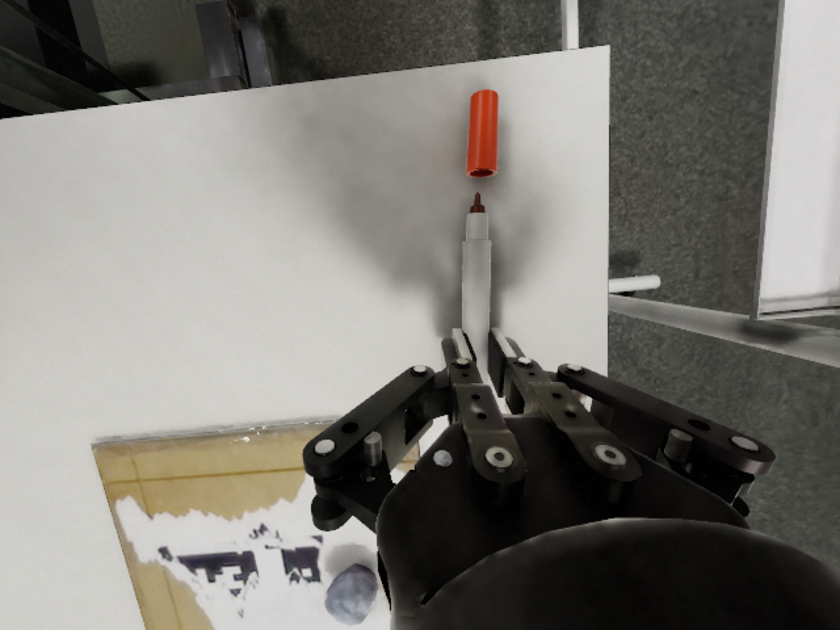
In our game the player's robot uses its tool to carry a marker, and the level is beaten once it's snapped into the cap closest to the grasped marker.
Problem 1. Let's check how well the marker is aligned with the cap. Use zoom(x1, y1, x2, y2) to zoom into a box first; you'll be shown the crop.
zoom(420, 140, 560, 280)
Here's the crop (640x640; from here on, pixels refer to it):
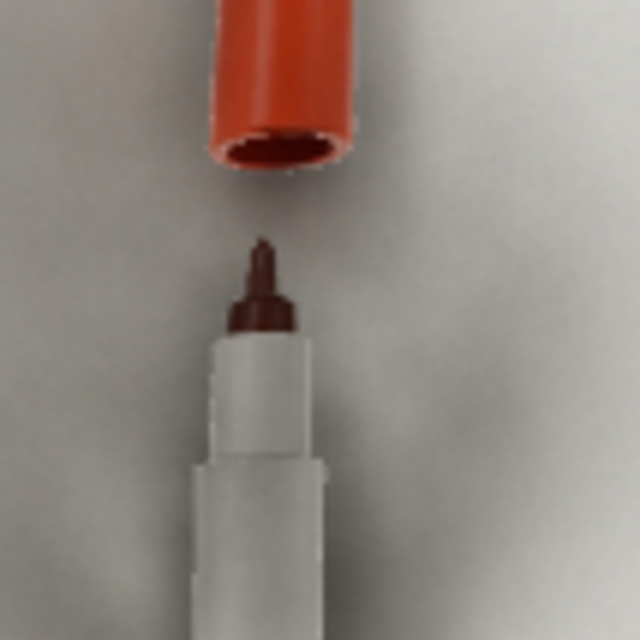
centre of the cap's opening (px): [279, 151]
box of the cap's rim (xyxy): [227, 135, 333, 166]
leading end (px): [262, 233]

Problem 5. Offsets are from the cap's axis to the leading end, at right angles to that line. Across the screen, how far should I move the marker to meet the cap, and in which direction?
1.6 mm to the right

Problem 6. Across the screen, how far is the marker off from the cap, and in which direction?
1.6 mm to the left
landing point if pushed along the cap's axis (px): [265, 152]
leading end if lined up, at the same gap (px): [276, 233]
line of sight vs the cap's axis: 74 deg
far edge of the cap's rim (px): [279, 166]

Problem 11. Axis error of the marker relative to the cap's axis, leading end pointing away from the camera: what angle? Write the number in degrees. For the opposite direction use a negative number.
+3
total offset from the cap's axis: 1.6 mm
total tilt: 3 deg
